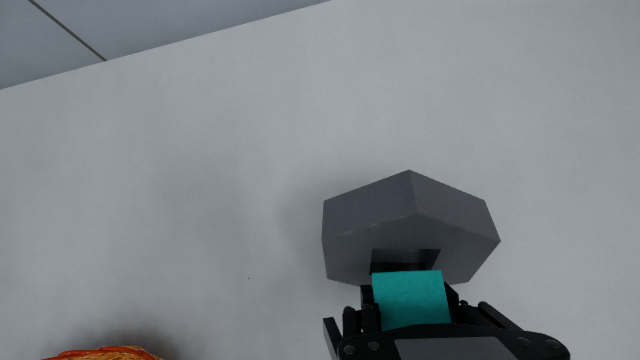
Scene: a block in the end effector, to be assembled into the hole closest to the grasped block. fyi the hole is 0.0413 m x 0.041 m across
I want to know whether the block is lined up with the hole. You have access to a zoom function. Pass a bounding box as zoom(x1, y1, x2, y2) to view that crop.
zoom(350, 190, 500, 340)
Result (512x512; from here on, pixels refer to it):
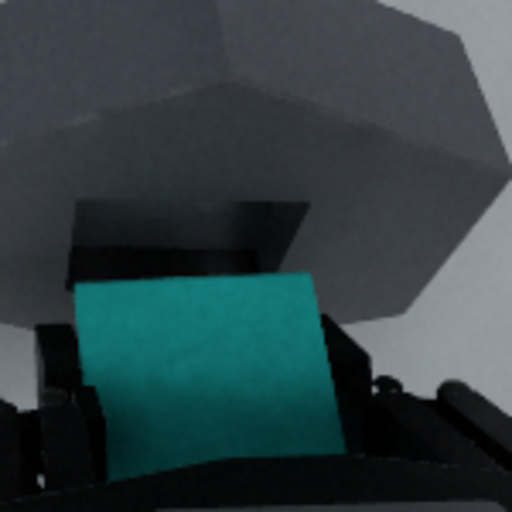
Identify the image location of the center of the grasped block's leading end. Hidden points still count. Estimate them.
(182, 291)
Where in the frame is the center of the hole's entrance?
(177, 250)
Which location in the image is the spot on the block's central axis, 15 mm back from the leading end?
(194, 377)
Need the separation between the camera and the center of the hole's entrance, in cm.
20.7 cm
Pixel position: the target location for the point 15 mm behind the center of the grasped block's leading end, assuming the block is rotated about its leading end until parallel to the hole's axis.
(193, 372)
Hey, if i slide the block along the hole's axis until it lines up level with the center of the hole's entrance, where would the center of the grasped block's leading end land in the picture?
(176, 250)
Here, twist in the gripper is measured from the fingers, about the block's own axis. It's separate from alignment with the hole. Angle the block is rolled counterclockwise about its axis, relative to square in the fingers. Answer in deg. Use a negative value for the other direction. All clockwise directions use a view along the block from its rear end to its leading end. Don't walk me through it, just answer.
9
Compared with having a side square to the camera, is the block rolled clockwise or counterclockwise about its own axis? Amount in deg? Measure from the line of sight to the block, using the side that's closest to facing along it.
4° clockwise
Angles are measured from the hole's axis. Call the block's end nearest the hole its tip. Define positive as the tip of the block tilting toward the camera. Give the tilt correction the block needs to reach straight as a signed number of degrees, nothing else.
-15
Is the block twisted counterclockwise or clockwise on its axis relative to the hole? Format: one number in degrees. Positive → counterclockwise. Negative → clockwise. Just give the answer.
7
